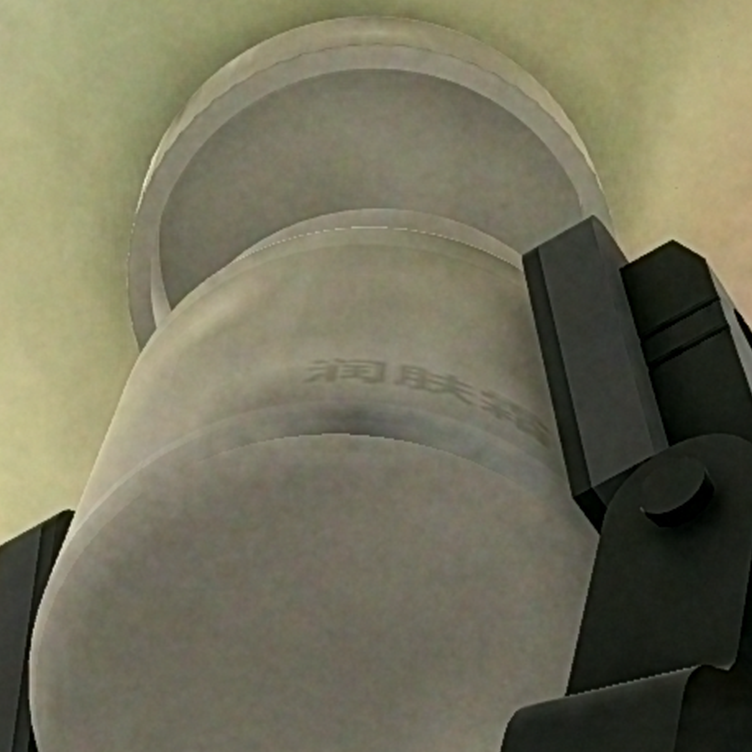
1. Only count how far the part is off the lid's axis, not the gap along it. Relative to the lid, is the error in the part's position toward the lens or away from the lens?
Away from the lens
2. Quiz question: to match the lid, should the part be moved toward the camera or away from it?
Toward it
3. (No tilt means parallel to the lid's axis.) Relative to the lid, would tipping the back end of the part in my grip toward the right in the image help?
Yes
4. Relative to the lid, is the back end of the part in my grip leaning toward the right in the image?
No
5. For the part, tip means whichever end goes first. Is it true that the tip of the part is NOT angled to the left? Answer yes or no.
yes
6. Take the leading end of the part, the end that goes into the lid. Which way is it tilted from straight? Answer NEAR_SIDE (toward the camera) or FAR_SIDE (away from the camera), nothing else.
NEAR_SIDE
